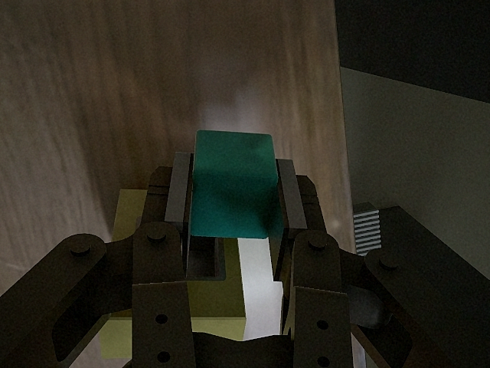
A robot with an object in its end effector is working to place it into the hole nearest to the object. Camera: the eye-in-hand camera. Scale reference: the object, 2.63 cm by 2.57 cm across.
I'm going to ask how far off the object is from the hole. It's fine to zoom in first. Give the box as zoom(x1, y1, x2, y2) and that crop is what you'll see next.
zoom(70, 50, 350, 330)
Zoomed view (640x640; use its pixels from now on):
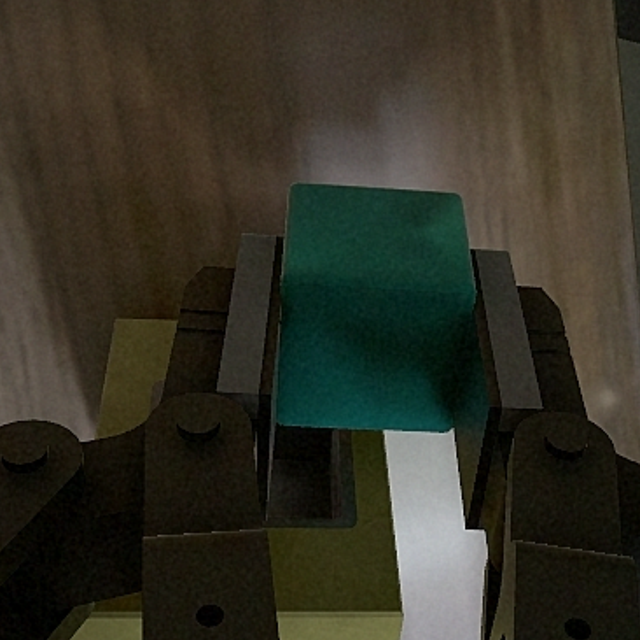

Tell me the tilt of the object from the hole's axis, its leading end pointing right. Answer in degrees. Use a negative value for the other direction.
0.8

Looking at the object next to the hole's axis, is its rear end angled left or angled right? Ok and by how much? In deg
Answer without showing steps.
0.8 deg left

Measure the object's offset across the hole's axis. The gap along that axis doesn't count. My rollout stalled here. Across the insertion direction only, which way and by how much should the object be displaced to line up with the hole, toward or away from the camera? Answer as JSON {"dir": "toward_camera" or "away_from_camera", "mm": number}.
{"dir": "toward_camera", "mm": 7}

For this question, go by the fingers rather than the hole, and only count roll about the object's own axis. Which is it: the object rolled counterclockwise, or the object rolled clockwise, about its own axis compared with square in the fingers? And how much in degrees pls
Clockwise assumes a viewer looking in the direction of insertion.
0.1 deg counterclockwise

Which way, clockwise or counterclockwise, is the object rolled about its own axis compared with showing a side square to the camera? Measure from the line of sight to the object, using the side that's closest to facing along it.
Counterclockwise

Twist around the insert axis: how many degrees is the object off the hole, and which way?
3.0°, clockwise

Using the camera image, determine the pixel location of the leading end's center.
(363, 376)

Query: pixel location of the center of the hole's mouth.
(249, 450)

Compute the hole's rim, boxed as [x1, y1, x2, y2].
[150, 388, 344, 518]

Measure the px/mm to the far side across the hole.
4.6

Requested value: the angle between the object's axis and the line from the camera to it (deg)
49.6

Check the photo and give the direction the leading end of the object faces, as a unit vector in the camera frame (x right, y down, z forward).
[-0.10, 0.79, 0.60]

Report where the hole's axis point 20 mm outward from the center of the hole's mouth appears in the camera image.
(254, 351)

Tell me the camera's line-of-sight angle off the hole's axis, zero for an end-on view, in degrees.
44.7

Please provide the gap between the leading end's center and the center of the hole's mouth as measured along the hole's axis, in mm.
11

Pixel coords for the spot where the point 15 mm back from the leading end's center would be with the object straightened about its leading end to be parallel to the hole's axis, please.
(373, 299)
